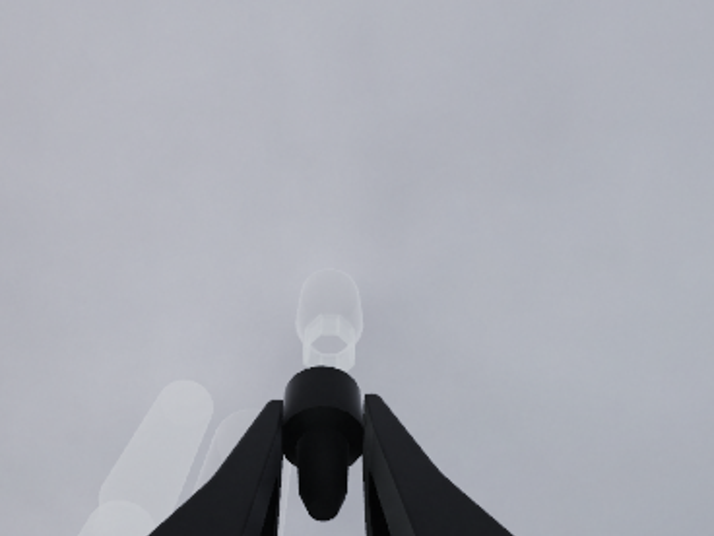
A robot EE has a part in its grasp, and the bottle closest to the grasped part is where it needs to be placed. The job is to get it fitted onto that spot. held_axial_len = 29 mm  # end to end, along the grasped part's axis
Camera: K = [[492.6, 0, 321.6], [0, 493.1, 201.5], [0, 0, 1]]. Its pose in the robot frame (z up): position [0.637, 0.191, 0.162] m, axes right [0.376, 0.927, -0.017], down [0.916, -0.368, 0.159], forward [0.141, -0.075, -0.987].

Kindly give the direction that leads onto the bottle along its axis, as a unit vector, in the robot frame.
[0.00, 0.00, -1.00]
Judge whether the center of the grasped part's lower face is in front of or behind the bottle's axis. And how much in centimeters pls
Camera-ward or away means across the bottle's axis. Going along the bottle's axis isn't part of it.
0.59 cm behind
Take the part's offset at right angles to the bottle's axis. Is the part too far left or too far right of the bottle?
left
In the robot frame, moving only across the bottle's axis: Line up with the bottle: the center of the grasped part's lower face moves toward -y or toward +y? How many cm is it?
0.36 cm +y
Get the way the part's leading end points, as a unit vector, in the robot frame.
[-0.16, 0.05, -0.99]
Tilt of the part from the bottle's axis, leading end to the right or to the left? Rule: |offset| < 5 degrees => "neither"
neither
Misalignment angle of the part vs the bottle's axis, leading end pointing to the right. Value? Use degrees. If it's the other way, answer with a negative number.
-1
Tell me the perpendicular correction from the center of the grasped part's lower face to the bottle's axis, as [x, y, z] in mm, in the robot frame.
[-4.9, 3.6, 0.0]
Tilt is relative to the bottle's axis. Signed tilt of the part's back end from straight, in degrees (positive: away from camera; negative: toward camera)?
+10°
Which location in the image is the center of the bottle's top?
x=328, y=354
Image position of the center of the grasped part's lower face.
x=322, y=397
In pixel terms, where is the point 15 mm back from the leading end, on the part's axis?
x=321, y=448
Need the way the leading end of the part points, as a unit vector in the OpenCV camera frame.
[0.01, -0.32, 0.95]
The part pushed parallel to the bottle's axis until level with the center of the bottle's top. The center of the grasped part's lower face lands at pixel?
x=322, y=376
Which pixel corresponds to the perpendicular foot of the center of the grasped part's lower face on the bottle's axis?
x=328, y=374
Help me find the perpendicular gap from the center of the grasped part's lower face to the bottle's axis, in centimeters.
0.61
